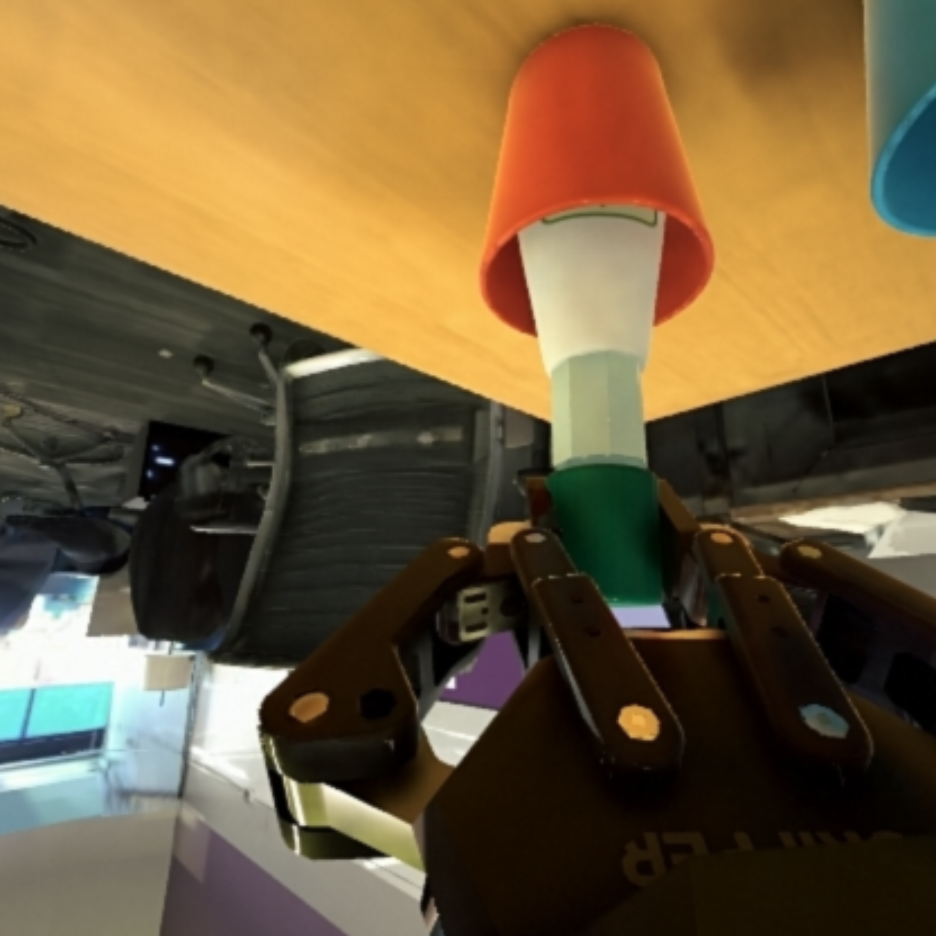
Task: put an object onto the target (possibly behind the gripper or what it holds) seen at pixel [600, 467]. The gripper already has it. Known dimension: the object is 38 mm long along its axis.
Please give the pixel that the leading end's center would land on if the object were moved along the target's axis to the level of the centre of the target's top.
[600, 469]
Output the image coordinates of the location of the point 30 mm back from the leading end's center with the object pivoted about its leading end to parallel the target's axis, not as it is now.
[605, 576]
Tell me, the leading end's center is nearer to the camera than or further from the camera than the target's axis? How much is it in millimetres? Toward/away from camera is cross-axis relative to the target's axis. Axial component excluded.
Unclear from this view: somewhere between 0.0 mm and 11.0 mm further. A closer look or another angle would help.
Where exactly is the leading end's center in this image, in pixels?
[600, 478]
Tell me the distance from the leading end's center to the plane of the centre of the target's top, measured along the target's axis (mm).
2.8 mm
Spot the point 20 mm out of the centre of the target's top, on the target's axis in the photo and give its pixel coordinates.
[603, 532]
